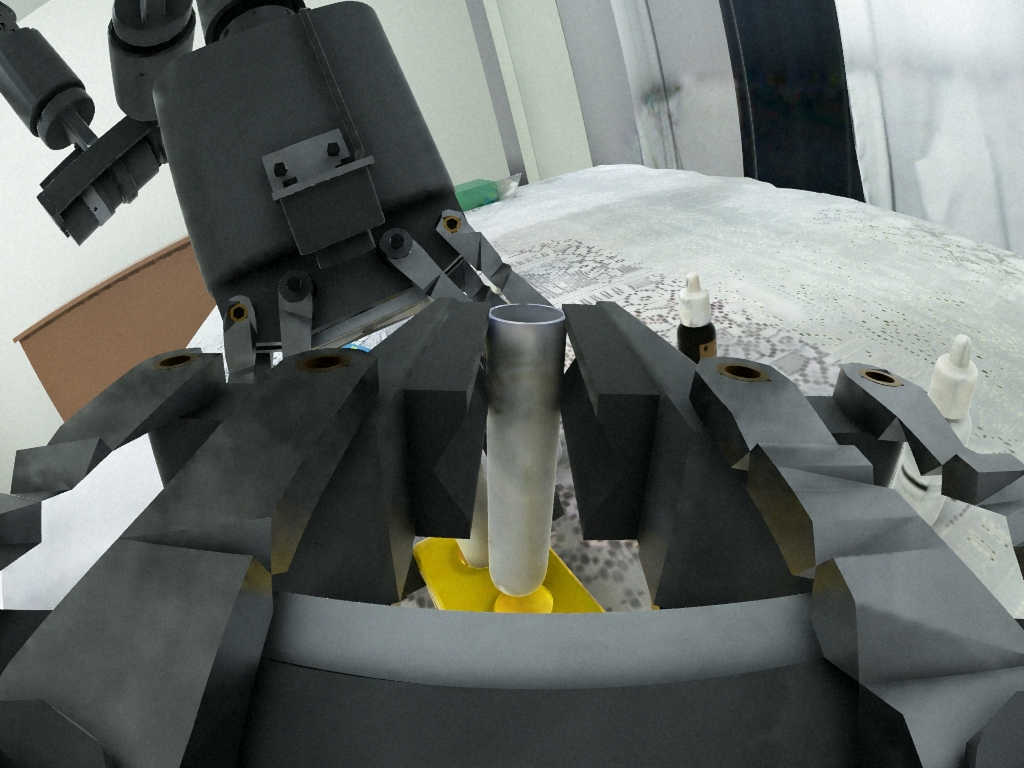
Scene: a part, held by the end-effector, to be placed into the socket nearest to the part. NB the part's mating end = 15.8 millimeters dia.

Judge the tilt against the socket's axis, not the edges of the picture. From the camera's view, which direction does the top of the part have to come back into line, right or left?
Left

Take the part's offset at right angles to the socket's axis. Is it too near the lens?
No

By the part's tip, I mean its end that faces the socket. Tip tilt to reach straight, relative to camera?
4° away from the camera.

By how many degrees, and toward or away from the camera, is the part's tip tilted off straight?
4 degrees, toward the camera.

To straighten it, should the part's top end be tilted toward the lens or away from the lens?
Toward the lens, 4 degrees.
